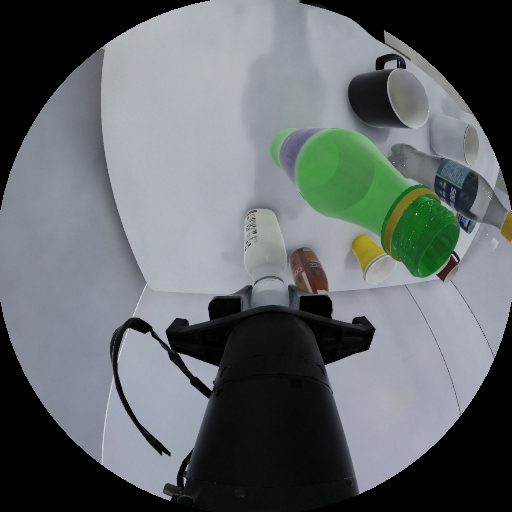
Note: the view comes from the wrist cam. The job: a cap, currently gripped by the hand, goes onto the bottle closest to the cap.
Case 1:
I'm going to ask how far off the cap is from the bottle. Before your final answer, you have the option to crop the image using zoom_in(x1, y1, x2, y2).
zoom_in(210, 230, 310, 330)
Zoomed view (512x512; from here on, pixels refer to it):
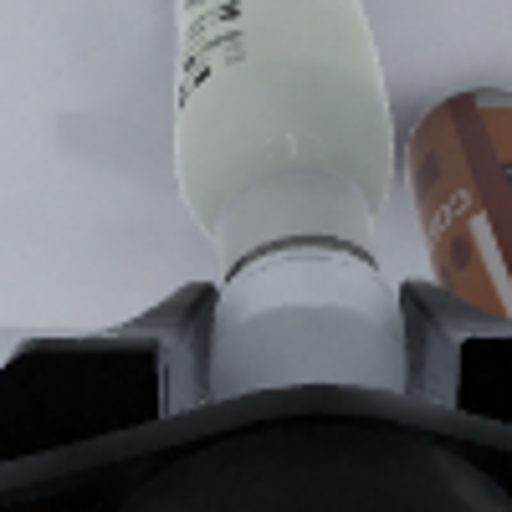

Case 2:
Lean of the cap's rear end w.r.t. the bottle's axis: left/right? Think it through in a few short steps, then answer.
Leading end at [307, 328]
10 mm back along its center line: [308, 358]
If it were straight, that would be at [312, 367]
The difference has a component of 3.5 px left
At about 5.1 px/mm, that's 3.5 / 5.1 = 0.7 mm
Its rear end leans asin(0.7 / 10) = 4° that way, so its leading end points right
Answer: left

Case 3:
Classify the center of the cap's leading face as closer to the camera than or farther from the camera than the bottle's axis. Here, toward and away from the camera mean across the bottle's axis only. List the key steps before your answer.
Leading end at [307, 328], bottle at [302, 290]
Gap along the axis ≈ 7.1 mm
Pushed straight on, it lands at [304, 301]
Its miss has a component of 11.4 px farther from the camera
Scale that way ≈ 3.08 px/mm
Offset = 11.4 / 3.08 = 3.7 mm
Answer: farther

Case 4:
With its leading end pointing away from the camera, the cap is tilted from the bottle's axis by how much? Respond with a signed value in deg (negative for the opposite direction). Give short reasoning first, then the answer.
If it were straight, the cap would be seen about 52° from end-on
It's seen about 36° from end-on
Its rear end leans 52 - 36 = 16° closer to the camera, so its leading end points farther from the camera
Answer: 16

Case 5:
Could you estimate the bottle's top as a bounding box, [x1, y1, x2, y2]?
[221, 233, 382, 340]

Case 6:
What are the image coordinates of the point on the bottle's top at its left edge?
[222, 300]

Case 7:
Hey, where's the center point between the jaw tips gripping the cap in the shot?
[307, 330]

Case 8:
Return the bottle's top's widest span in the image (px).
161

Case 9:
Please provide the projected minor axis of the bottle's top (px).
104

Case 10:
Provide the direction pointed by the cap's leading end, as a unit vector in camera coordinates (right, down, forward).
[0.06, -0.41, 0.91]
